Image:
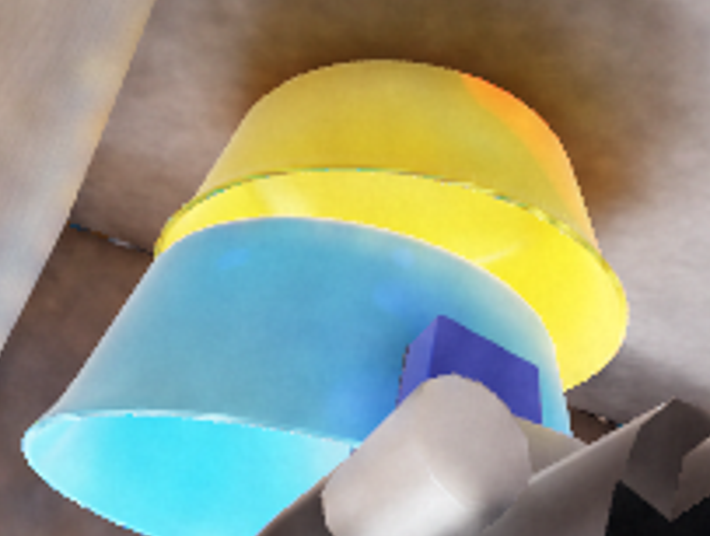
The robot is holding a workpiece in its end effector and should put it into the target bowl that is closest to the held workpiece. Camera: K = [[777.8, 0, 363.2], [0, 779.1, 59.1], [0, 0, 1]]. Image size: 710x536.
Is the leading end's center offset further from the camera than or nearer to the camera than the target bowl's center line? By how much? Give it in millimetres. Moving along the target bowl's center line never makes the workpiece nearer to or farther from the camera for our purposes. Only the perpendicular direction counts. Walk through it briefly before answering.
Leading end at (348, 319), target bowl at (382, 312)
Gap along the axis ≈ 6.2 mm
Pushed straight in, it lands at (352, 296)
Its miss has a component of 11.4 px nearer to the camera
Scale that way ≈ 2.05 px/mm
Offset = 11.4 / 2.05 = 5.6 mm
Answer: 5.6 mm nearer

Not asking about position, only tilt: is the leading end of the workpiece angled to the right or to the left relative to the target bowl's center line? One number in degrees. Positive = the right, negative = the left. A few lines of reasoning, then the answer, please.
Leading end at (348, 319)
30 mm back along its center line: (322, 450)
If it were straight, that would be at (329, 448)
The difference has a component of 6.6 px to the left
At about 4.66 px/mm, that's 6.6 / 4.66 = 1.4 mm
Its tail end leans asin(1.4 / 30) = 3° that way, so its leading end points to the right
Answer: 3

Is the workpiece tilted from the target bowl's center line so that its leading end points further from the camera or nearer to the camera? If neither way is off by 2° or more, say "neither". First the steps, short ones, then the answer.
Leading end at (348, 319)
30 mm back along its center line: (322, 450)
If it were straight, that would be at (329, 448)
The difference has a component of 3.1 px further from the camera
At about 1.77 px/mm, that's 3.1 / 1.77 = 1.8 mm
Its tail end leans asin(1.8 / 30) = 3° that way, so its leading end points nearer to the camera
Answer: nearer
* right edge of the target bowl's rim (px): (608, 346)
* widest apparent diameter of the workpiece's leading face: 389 px
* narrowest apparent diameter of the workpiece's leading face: 173 px
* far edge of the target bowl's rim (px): (367, 405)
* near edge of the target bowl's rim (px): (405, 172)
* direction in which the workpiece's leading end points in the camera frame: [0.18, -0.71, 0.68]
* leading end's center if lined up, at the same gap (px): (379, 335)
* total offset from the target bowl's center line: 9.8 mm
